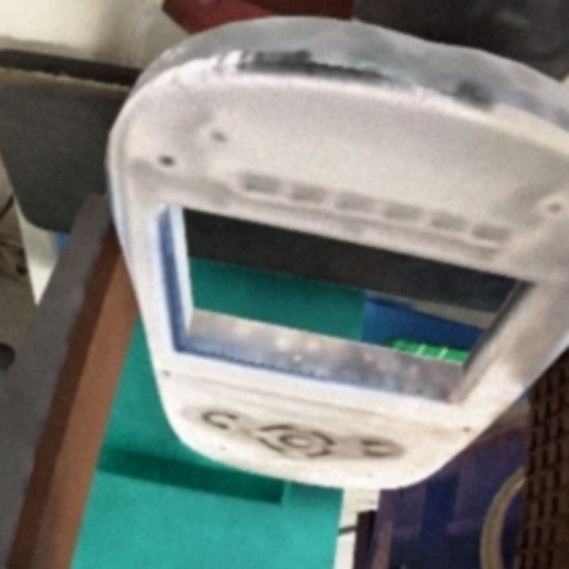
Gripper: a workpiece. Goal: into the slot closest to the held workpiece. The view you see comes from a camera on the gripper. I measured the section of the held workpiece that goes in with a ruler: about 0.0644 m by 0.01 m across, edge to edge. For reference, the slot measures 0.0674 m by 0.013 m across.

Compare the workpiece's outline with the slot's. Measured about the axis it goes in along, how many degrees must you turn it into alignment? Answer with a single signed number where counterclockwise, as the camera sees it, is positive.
+2 degrees
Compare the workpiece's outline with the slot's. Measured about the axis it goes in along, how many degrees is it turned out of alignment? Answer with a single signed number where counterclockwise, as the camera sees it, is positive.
-2 degrees
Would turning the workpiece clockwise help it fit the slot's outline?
No.
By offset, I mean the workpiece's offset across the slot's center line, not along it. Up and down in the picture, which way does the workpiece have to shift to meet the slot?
Up
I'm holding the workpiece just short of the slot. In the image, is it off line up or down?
down
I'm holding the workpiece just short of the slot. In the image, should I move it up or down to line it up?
up
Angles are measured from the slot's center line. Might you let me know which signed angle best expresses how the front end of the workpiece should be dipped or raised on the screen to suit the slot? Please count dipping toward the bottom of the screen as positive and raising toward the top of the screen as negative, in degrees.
-6°
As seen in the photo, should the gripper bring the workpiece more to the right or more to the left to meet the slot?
It should bring it more to the left.
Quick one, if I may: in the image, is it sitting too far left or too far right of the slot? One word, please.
right
